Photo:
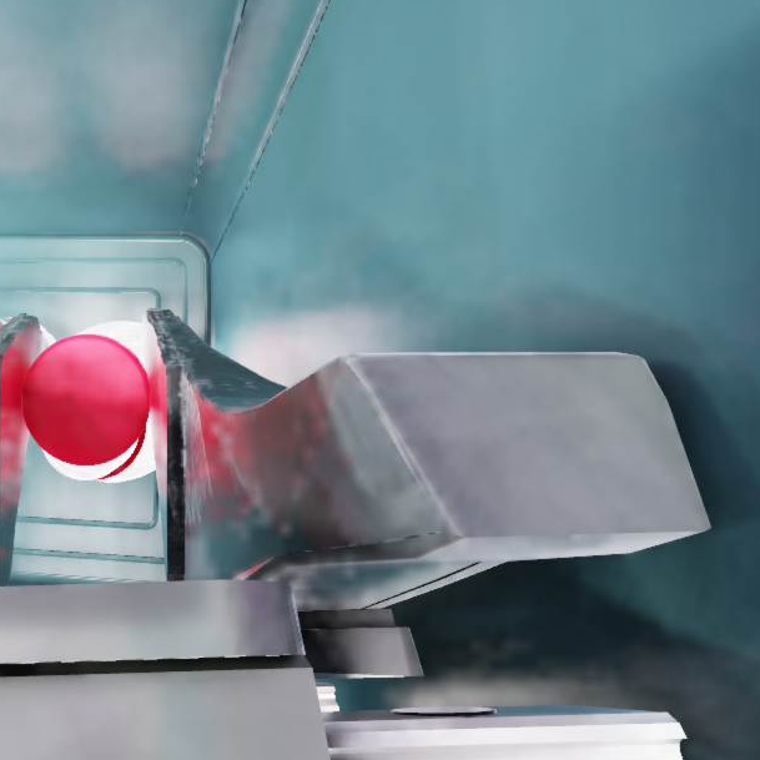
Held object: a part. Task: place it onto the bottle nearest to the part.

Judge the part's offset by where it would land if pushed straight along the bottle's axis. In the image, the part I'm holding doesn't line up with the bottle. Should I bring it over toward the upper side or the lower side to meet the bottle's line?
lower
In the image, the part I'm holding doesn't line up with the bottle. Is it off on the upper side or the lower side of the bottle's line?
upper
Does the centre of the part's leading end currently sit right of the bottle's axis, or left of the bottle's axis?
Right
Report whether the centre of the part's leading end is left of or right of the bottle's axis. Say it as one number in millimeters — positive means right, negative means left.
2
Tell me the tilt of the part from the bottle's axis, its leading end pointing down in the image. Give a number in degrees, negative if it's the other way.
1
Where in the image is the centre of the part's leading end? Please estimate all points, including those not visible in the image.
[90, 394]
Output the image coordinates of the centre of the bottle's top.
[84, 433]
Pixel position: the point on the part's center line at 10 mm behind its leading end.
[86, 398]
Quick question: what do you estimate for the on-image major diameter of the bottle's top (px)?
95
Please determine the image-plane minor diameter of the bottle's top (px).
91
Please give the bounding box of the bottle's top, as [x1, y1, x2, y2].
[38, 386, 129, 480]
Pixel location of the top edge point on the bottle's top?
[84, 385]
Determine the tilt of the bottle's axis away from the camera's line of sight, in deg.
15
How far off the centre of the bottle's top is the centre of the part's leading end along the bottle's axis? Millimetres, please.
Hard to tell when looking along the axis: roughly 1 to 16 mm. A side view would settle it.
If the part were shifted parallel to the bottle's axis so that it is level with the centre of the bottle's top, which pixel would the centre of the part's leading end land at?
[92, 392]
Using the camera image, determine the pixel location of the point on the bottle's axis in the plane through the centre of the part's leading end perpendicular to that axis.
[81, 435]
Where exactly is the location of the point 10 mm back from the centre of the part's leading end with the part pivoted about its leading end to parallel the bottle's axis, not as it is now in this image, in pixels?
[83, 398]
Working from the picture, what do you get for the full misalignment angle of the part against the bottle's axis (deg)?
5
